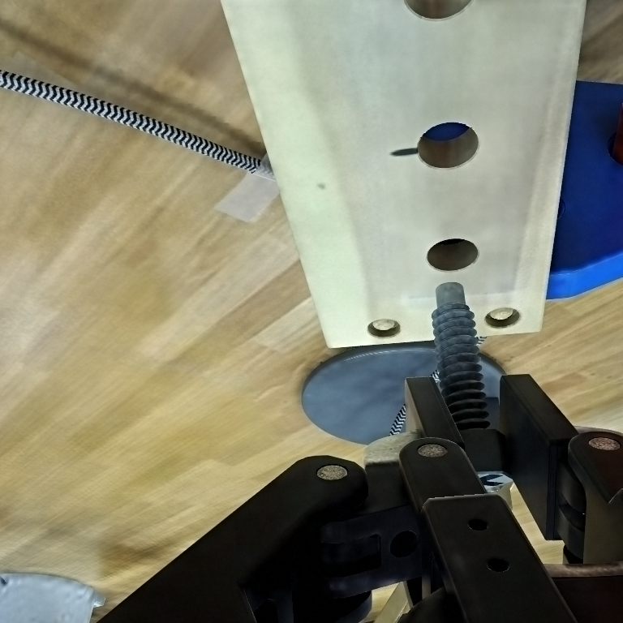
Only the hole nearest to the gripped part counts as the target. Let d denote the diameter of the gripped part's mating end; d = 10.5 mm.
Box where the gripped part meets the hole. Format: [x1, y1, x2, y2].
[343, 170, 623, 450]
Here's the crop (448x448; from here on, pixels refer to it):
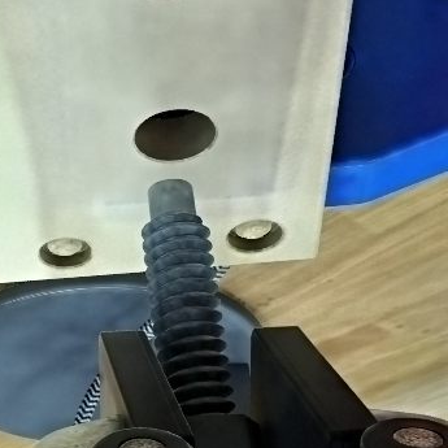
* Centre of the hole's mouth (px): (175, 137)
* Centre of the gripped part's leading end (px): (169, 187)
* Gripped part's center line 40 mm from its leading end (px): (200, 422)
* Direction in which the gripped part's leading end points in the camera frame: [-0.03, -0.90, 0.43]
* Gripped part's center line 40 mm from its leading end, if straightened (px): (193, 405)
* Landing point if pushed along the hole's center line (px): (162, 126)

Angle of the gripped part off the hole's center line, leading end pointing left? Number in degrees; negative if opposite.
1

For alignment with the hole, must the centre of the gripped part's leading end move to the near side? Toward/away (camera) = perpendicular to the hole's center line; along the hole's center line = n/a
No

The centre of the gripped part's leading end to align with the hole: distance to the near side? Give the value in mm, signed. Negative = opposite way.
-3

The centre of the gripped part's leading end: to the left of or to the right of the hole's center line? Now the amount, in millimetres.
Left, 2 mm

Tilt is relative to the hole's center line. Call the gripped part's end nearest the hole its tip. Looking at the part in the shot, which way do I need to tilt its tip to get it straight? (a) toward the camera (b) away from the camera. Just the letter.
b

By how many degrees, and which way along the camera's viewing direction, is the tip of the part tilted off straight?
10° toward the camera
